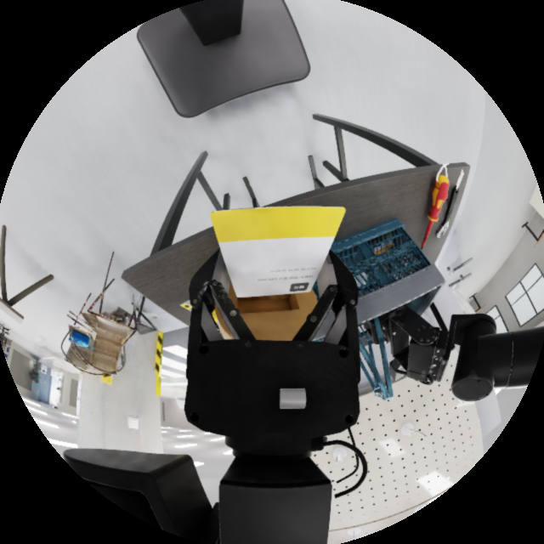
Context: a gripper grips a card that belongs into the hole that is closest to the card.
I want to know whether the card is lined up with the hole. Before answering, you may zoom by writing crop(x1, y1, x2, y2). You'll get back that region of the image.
crop(170, 210, 370, 410)
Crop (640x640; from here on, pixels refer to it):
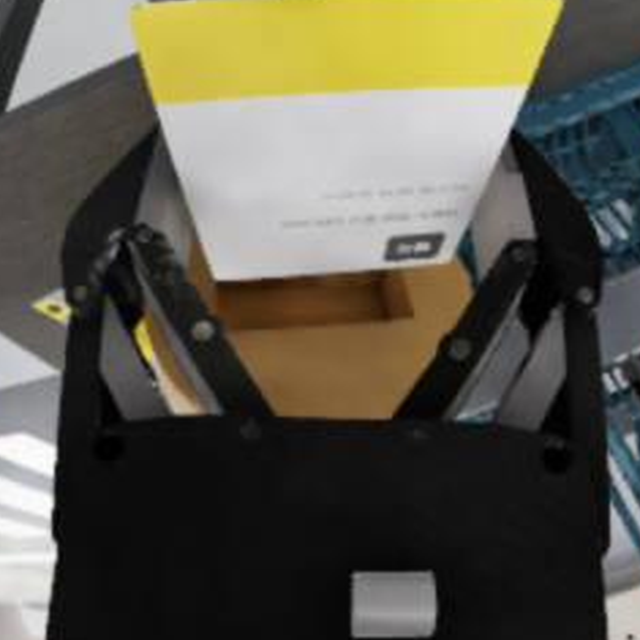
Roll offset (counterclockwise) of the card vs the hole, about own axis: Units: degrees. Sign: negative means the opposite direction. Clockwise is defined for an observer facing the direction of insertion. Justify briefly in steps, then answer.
Across its leading end, its midline runs from (215, 235) to (439, 220)
Matched to the hole, that would run from (215, 240) to (437, 214)
So it's rolled about 3° clockwise
Answer: -3
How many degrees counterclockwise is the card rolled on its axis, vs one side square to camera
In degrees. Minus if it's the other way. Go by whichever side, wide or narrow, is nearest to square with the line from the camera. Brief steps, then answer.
Across its leading end, its midline runs from (215, 235) to (439, 220)
Square to the camera, that would run from (216, 222) to (440, 232)
So it's rolled about 7° counterclockwise
Answer: 7
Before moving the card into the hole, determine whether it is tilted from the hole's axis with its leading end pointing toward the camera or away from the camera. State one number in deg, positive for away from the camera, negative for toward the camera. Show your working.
If it were straight, the card would be seen about 39° from end-on
It's seen about 28° from end-on
Its back end leans 39 - 28 = 11° toward the camera, so its leading end points away from the camera
Answer: 11
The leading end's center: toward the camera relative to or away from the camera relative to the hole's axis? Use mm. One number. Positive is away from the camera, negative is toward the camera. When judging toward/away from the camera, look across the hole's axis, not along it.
-4.2
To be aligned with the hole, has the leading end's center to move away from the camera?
Yes
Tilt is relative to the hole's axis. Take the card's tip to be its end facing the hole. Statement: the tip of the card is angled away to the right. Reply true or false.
true
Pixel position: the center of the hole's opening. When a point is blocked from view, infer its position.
(313, 288)
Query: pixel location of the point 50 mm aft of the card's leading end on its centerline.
(333, 130)
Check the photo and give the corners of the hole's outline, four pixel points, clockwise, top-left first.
(212, 256), (396, 248), (415, 318), (217, 332)
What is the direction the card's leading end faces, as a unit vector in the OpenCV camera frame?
[-0.02, 0.51, 0.86]
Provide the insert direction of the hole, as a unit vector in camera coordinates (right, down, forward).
[-0.14, 0.65, 0.75]
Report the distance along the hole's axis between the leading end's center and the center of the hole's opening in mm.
41.5 mm
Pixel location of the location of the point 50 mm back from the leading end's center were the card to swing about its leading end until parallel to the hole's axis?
(356, 104)
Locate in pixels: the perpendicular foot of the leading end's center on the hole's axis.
(329, 217)
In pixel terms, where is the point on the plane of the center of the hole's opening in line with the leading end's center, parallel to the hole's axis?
(312, 298)
